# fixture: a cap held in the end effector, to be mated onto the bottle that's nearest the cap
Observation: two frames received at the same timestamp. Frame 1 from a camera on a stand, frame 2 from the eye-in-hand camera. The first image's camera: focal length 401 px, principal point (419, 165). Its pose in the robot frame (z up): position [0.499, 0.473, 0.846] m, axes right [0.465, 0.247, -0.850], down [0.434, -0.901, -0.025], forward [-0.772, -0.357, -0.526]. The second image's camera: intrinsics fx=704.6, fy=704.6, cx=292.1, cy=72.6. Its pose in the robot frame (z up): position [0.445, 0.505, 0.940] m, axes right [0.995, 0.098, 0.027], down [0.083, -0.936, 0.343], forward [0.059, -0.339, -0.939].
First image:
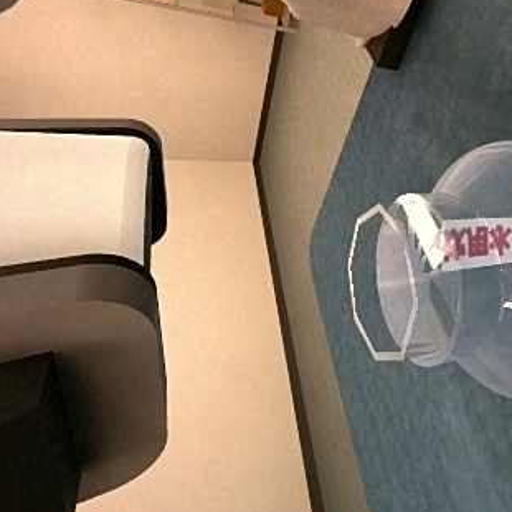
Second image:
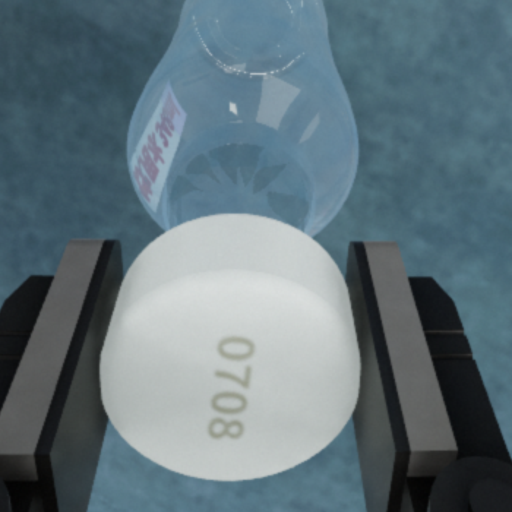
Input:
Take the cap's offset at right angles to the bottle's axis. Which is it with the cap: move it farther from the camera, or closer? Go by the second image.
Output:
Move it farther from the camera, 8.8 mm.
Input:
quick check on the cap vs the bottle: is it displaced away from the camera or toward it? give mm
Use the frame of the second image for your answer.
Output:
toward the camera, 8.8 mm
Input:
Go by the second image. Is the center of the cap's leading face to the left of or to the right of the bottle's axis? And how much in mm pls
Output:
Right, 0.7 mm
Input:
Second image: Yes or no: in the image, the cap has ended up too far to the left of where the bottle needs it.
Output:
No
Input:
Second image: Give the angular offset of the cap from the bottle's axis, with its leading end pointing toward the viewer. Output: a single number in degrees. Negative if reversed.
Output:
0
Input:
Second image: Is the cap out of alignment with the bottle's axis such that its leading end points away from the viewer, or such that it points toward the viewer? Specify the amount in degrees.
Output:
0°
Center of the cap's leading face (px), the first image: (147, 268)
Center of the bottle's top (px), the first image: (377, 281)
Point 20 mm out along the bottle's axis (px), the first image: (270, 296)
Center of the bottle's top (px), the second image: (237, 227)
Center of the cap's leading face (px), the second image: (234, 308)
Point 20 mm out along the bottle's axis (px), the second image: (232, 286)
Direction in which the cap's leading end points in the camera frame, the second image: [-0.04, -0.35, 0.94]
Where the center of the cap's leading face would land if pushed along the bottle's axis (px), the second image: (243, 190)
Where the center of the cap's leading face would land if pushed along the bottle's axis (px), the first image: (388, 246)
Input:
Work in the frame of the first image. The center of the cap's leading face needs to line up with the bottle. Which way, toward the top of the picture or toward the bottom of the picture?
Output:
Down
